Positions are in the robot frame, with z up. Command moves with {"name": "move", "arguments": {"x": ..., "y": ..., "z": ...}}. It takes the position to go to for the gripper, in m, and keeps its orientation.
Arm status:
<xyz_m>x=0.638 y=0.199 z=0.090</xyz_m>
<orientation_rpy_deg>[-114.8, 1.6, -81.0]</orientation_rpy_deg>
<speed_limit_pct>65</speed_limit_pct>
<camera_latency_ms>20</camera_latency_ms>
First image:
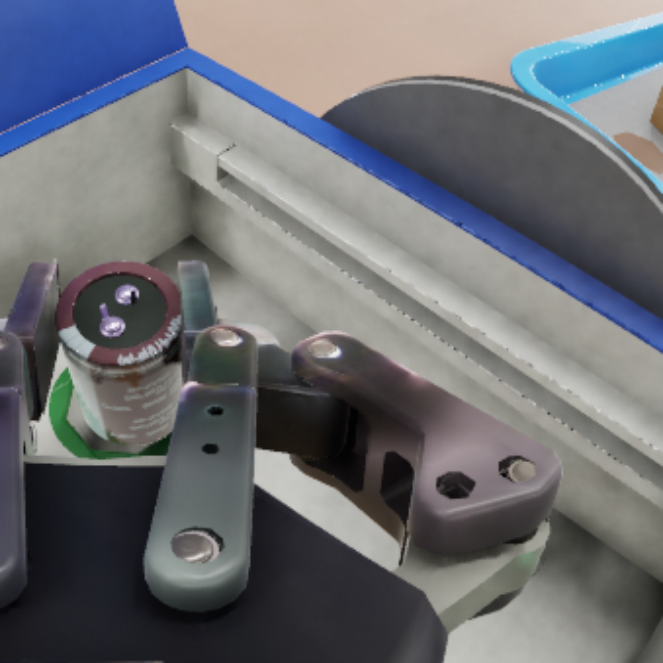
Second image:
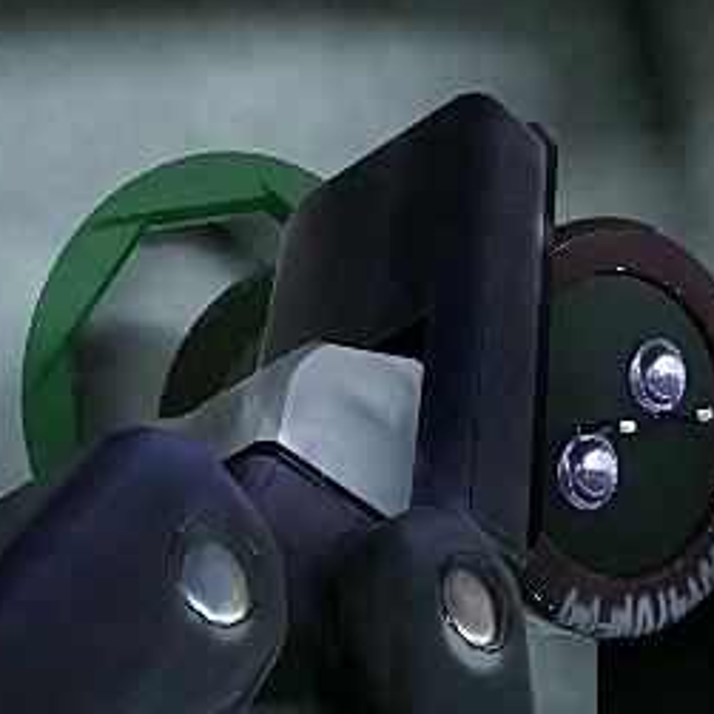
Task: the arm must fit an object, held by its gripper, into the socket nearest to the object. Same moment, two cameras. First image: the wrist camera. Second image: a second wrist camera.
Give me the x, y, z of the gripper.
x=0.638 y=0.199 z=0.090
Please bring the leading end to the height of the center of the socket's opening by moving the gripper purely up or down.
{"name": "move", "arguments": {"x": 0.638, "y": 0.199, "z": 0.084}}
